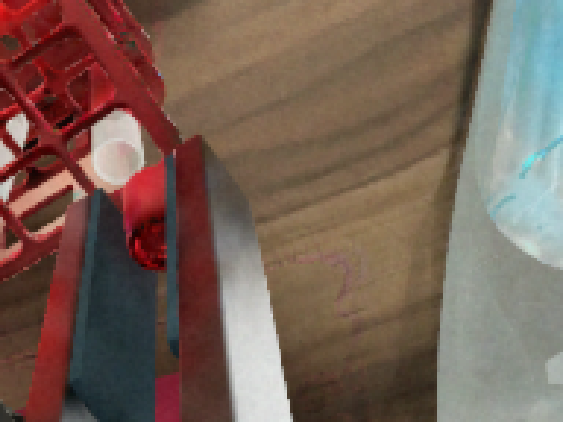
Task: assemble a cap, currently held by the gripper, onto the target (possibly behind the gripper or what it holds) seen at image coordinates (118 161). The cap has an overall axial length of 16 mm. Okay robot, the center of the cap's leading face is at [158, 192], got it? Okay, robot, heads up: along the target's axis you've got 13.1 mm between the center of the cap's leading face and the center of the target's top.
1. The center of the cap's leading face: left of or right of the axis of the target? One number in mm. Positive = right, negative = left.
7.4

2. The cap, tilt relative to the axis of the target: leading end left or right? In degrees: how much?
right, 2°

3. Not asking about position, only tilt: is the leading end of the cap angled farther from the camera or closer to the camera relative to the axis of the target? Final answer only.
closer

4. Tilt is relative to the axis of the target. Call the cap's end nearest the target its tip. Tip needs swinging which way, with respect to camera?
Away from the camera.

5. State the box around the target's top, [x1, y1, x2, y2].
[91, 137, 144, 184]

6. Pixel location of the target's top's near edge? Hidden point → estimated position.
[114, 137]

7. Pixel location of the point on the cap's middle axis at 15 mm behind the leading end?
[163, 242]

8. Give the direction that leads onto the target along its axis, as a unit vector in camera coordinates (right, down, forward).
[-0.04, -0.33, 0.94]

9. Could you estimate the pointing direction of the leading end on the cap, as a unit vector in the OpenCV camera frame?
[-0.03, -0.51, 0.86]

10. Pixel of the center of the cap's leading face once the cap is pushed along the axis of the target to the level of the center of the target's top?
[153, 164]
